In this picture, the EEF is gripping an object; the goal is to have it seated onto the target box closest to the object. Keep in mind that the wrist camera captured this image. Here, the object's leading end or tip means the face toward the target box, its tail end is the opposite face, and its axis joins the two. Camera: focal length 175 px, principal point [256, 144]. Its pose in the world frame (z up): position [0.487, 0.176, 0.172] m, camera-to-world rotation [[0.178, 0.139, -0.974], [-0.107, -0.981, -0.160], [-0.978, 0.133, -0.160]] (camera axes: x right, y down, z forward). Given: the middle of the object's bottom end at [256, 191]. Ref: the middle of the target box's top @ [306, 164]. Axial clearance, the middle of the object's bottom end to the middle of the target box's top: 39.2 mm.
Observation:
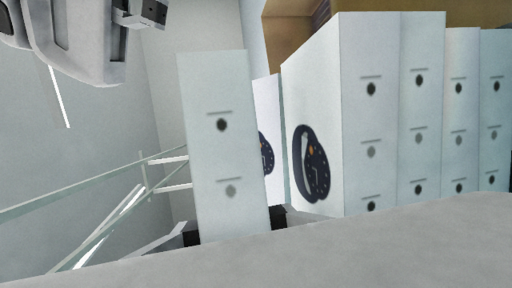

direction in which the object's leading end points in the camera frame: [0.98, -0.13, 0.14]
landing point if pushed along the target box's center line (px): [308, 182]
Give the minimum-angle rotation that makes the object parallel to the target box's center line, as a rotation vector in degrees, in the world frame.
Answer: [0, 1, 0]
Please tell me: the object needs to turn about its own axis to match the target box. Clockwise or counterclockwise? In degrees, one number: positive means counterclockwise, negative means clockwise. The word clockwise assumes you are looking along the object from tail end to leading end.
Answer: -8
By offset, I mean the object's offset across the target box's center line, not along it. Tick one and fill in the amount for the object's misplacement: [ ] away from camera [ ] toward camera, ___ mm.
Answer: Away from camera, 5.3 mm
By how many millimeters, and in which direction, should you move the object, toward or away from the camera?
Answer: 5.3 mm toward the camera
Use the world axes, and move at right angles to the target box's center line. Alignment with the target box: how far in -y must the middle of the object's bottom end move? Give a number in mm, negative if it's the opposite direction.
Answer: -14.3
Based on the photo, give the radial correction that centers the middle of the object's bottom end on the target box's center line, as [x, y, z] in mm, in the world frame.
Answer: [0.0, 14.3, 0.0]
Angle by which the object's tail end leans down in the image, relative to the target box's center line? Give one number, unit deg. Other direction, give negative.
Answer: 0
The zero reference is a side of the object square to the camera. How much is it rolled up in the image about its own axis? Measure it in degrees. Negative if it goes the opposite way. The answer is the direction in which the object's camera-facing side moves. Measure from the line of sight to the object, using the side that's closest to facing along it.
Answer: -17
